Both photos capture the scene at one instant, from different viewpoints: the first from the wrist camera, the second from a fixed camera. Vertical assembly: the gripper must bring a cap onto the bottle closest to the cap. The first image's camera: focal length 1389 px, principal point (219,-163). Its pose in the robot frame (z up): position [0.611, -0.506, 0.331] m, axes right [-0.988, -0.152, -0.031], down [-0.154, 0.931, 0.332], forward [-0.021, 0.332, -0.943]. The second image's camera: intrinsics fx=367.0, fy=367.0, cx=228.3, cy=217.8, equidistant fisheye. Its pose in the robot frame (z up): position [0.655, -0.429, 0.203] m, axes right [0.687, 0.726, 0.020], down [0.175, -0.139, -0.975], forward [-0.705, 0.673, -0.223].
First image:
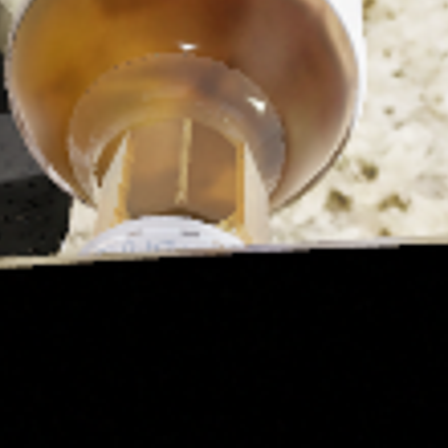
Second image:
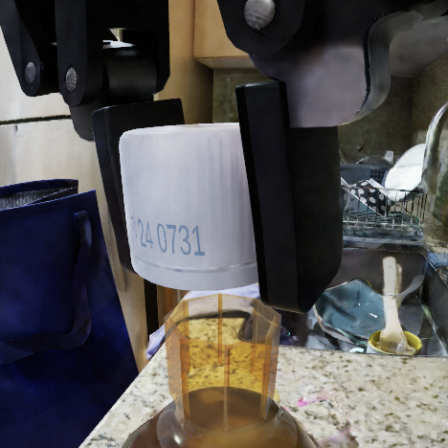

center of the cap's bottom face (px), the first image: (168,320)
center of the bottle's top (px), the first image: (177,275)
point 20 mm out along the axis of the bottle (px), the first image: (167,372)
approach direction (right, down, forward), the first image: [0.03, -0.33, 0.94]
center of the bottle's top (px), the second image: (223,316)
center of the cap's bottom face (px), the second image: (210,254)
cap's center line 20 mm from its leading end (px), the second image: (205,151)
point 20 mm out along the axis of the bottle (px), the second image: (224,228)
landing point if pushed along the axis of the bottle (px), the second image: (210,324)
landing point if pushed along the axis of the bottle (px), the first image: (176,248)
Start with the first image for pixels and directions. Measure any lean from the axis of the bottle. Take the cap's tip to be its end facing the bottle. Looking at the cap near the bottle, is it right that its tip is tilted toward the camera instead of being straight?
No
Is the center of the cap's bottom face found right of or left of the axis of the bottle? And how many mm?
left, 0.5 mm
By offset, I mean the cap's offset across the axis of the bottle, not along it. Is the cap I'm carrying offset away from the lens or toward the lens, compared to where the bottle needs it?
It's offset toward the lens.
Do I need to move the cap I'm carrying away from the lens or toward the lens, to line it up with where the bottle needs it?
I need to move it away from the lens.
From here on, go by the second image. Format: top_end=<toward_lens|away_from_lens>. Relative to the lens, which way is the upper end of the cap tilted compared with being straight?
top_end=toward_lens
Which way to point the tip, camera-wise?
Toward the camera.
